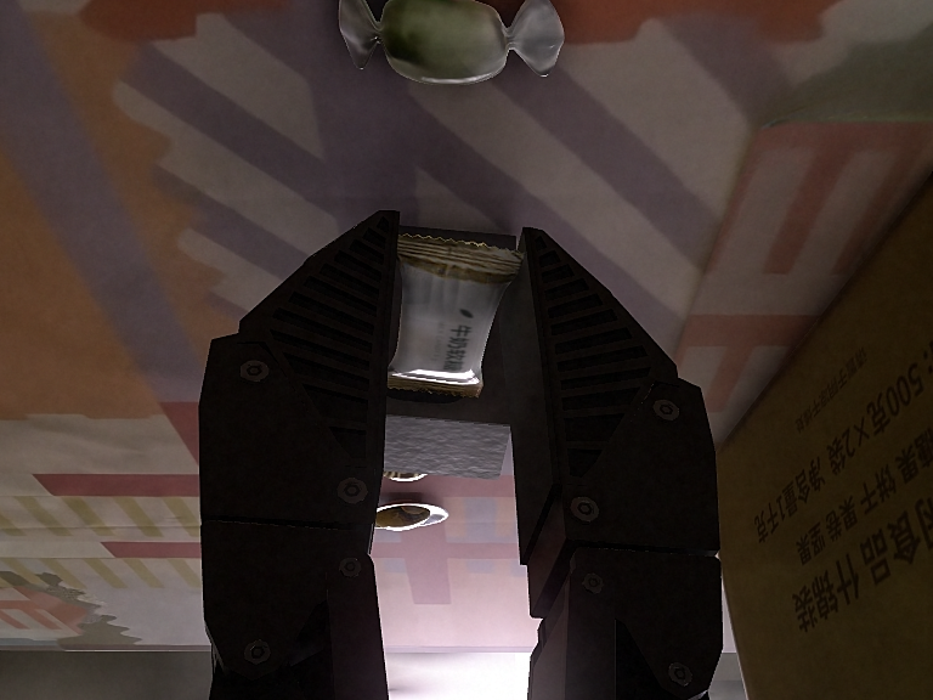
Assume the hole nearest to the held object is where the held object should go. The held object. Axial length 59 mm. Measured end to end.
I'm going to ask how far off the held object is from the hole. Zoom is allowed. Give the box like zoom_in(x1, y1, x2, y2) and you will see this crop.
zoom_in(290, 180, 550, 440)
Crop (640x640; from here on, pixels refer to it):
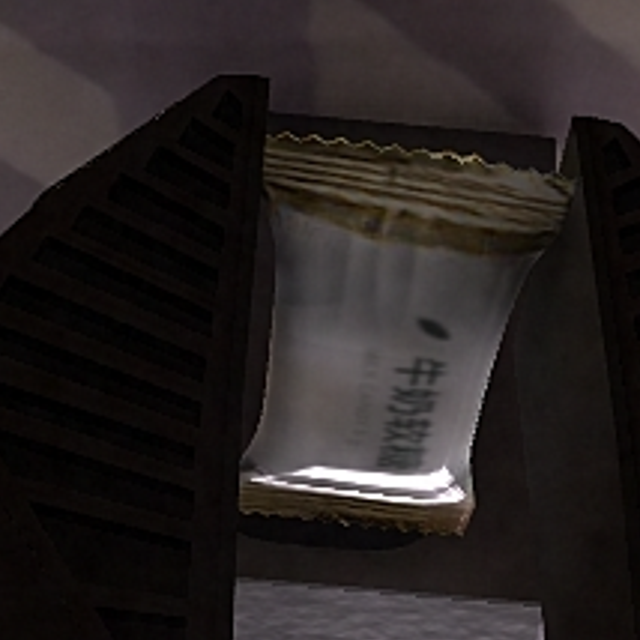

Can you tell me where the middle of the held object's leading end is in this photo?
(345, 523)

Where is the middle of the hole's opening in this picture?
(323, 512)

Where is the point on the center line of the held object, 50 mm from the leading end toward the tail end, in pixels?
(406, 212)

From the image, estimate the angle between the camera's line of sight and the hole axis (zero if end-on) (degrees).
32°

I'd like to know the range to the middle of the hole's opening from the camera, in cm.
21.6 cm

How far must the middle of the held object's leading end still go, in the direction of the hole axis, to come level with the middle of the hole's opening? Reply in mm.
2.1 mm

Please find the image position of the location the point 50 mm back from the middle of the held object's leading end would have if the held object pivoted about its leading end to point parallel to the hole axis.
(365, 216)

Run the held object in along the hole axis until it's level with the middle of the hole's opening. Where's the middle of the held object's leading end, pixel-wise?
(344, 533)

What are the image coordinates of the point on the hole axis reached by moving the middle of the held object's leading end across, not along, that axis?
(323, 501)

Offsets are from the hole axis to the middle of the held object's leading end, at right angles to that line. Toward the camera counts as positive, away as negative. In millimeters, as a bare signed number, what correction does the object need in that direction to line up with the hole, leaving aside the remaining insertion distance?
-2.5

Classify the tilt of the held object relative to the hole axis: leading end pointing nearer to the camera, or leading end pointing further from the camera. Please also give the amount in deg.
nearer, 1°

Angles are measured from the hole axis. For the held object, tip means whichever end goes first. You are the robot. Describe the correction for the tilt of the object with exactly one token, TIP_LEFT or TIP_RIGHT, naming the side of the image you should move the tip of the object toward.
TIP_RIGHT

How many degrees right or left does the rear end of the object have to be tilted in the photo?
4° left.

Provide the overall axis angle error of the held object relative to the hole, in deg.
4°
